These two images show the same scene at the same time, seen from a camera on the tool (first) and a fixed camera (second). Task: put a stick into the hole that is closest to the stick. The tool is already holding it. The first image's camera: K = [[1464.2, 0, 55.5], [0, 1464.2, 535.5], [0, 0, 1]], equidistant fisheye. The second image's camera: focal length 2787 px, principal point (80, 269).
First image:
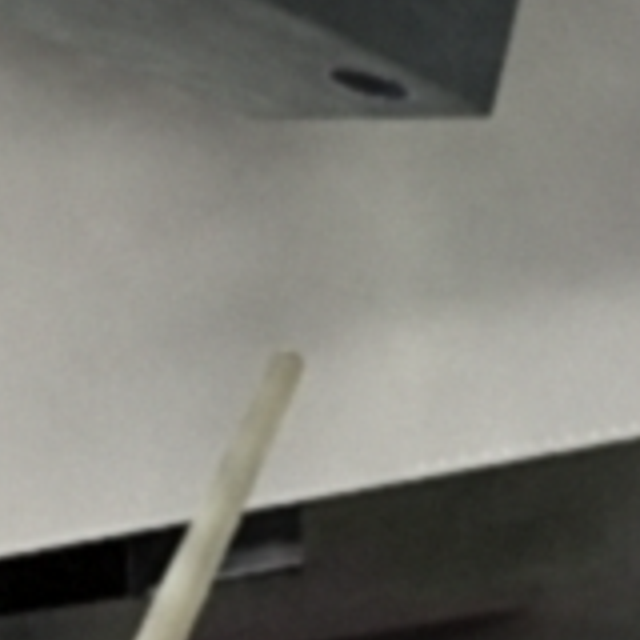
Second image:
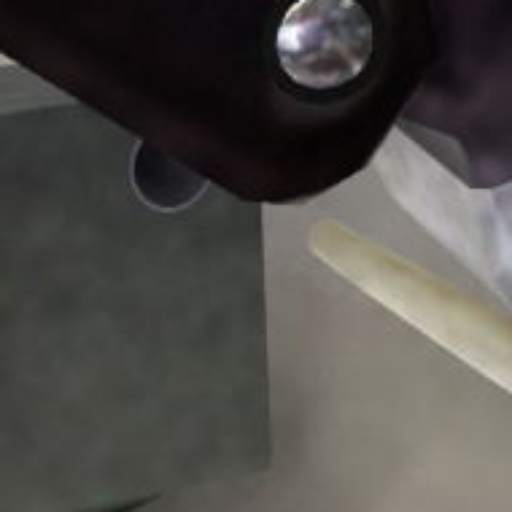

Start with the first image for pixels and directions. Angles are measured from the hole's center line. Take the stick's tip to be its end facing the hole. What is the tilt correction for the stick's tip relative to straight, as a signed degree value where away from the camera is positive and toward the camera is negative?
-9°
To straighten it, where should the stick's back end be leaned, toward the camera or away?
It should be leaned away from the camera.
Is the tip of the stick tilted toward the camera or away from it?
away
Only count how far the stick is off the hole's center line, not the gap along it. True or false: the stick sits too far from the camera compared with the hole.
True
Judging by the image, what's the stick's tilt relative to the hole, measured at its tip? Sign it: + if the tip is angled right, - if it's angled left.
9°
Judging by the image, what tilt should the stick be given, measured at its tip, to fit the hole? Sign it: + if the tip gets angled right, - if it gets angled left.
-9°
